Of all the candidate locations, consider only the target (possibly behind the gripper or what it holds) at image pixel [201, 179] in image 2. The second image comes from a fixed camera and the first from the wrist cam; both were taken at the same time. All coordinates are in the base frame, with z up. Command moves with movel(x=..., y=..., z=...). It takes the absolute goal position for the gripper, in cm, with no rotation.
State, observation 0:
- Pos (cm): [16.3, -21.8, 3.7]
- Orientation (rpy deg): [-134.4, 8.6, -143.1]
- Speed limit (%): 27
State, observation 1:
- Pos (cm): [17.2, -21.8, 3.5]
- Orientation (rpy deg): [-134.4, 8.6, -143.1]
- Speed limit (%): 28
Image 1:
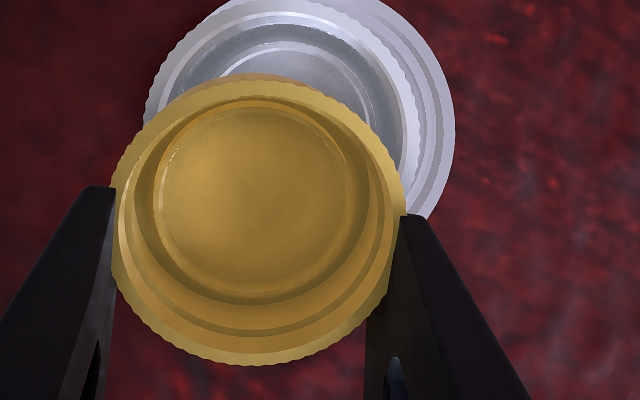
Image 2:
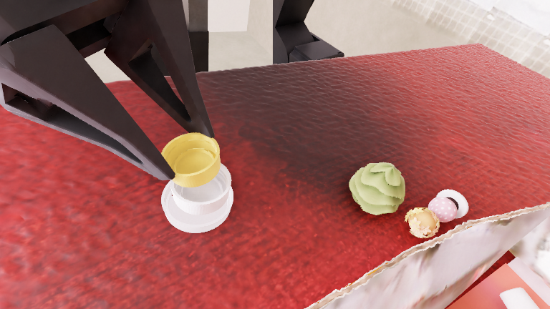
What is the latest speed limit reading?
28%
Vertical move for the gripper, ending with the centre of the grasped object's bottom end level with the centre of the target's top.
movel(x=17.2, y=-21.8, z=3.1)
